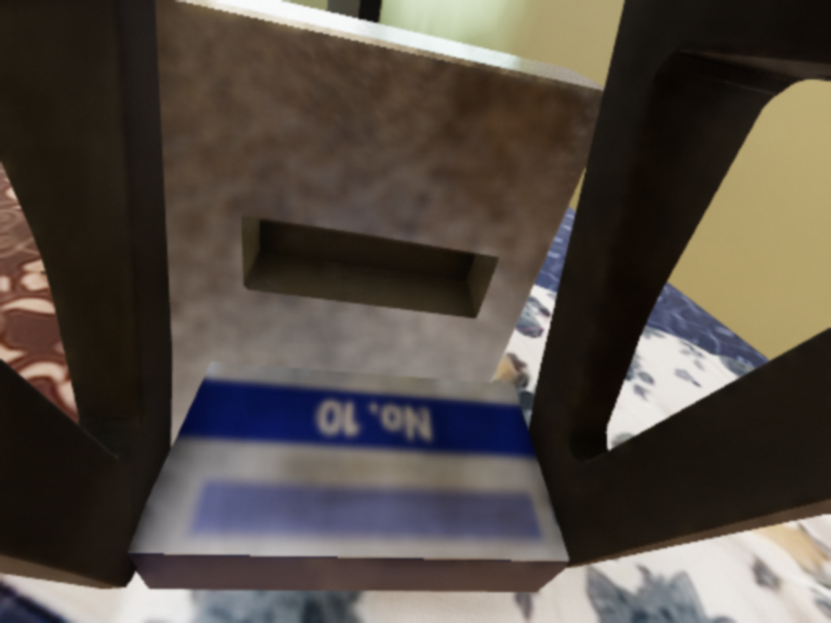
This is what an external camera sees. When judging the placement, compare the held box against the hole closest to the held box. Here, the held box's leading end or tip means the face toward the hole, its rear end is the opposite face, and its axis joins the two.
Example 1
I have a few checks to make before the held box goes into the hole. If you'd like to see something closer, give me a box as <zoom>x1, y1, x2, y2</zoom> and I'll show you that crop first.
<zoom>110, 120, 600, 610</zoom>
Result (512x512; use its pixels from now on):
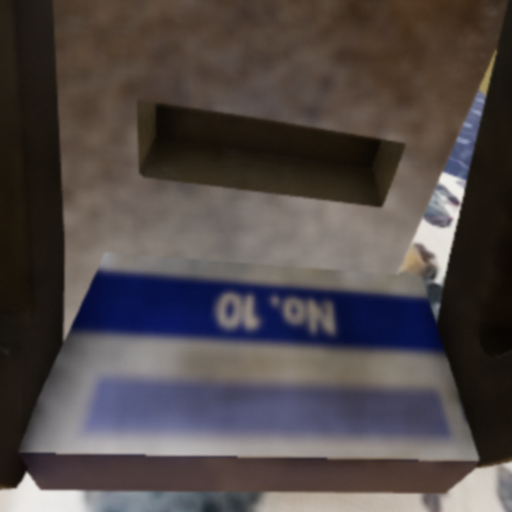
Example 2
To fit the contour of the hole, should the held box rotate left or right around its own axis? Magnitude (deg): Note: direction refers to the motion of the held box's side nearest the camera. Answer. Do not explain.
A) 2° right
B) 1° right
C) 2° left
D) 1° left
A
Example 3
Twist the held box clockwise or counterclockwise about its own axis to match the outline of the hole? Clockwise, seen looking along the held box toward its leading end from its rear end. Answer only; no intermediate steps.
Clockwise
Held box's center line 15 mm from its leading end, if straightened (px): (264, 370)
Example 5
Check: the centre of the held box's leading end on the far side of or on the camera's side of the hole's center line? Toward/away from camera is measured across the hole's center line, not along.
Far side
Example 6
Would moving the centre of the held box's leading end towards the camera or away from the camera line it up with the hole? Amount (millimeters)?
3.7 mm towards
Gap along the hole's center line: 33.3 mm
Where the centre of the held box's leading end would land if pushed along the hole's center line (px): (271, 173)
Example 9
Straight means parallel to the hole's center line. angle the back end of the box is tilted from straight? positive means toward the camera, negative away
-5°
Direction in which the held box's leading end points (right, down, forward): [-0.05, -0.68, 0.73]
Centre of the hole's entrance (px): (272, 159)
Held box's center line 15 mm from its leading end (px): (263, 376)
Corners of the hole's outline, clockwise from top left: (136, 99), (407, 141), (383, 207), (139, 176)
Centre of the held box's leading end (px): (267, 288)
